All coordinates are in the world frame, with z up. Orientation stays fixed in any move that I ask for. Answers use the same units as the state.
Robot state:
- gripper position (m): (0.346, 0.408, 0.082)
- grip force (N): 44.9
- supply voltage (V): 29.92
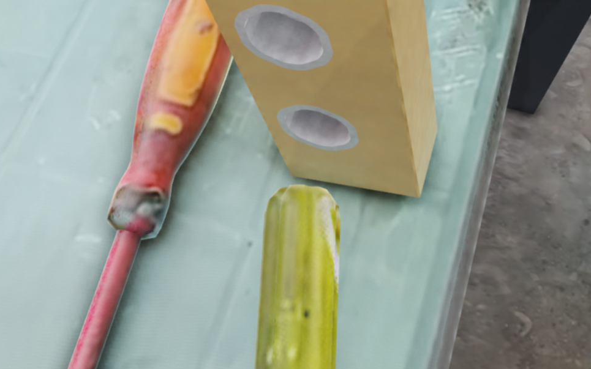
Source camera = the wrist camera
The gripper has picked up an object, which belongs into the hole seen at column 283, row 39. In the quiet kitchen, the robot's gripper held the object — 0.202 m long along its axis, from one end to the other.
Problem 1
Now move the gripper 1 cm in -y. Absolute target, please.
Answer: (0.346, 0.398, 0.082)
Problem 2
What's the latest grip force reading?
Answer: 44.9 N
